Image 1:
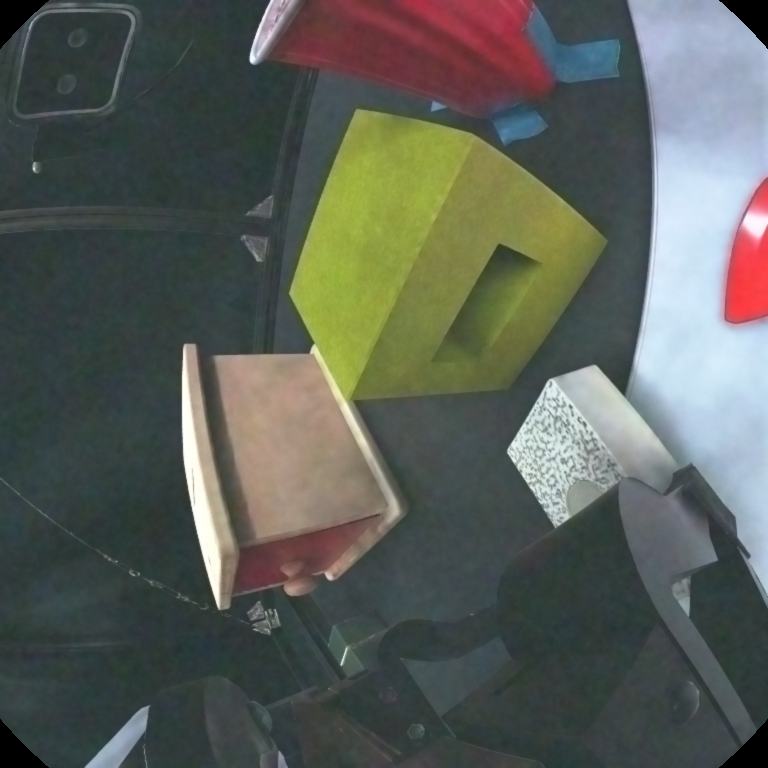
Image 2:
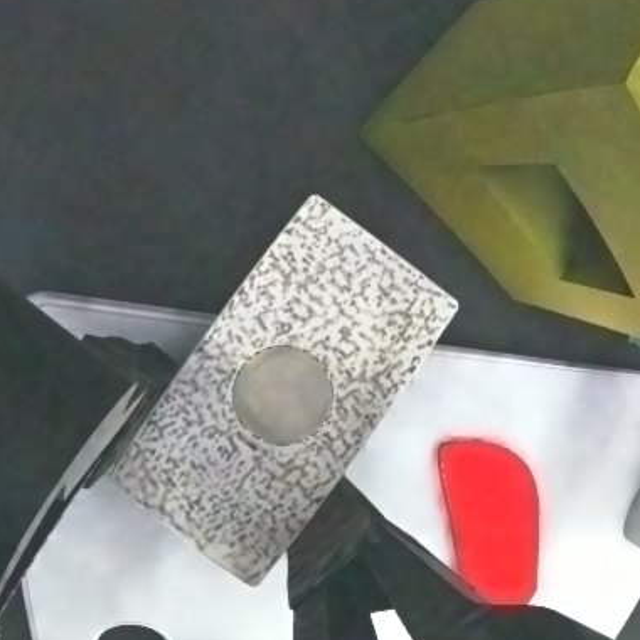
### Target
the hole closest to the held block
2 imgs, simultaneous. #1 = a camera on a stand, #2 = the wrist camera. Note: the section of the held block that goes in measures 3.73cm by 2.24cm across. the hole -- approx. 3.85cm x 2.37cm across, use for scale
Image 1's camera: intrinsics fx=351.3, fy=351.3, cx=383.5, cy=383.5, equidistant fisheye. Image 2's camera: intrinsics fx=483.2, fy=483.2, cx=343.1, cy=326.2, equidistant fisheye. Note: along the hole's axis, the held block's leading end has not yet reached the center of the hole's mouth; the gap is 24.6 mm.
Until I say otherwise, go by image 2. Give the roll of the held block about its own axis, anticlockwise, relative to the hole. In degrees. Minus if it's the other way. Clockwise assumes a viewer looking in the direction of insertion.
+19
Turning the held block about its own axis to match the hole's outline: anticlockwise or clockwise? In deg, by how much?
19 deg clockwise
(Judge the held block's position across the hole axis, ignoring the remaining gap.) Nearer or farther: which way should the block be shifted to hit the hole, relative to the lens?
Nearer
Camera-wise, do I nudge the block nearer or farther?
nearer
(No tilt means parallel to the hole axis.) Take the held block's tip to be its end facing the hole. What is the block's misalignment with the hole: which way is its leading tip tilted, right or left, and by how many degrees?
Left, 2 degrees
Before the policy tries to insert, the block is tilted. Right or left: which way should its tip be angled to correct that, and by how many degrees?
Right, 2 degrees
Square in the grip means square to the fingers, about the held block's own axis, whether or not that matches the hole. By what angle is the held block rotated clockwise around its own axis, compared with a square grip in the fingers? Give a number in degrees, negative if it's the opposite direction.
-10
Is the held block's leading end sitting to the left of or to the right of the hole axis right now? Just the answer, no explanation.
left
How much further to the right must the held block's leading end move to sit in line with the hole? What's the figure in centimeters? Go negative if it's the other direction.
+2.8
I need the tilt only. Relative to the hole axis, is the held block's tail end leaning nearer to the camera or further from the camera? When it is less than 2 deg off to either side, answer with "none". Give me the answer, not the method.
nearer
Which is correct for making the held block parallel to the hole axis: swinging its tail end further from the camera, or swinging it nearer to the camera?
further
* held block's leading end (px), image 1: [549, 409]
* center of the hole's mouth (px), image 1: [489, 311]
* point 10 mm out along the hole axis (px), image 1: [511, 332]
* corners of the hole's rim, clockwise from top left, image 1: [498, 242], [543, 264], [480, 363], [429, 362]
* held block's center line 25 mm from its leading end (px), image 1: [594, 468]
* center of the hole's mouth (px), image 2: [558, 232]
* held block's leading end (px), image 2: [375, 256]
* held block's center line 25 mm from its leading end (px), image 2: [308, 352]
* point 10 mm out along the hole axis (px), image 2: [534, 270]
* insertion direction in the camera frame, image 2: [0.59, -0.80, 0.05]
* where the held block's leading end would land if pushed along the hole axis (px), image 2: [438, 172]
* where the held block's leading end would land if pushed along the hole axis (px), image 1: [504, 360]
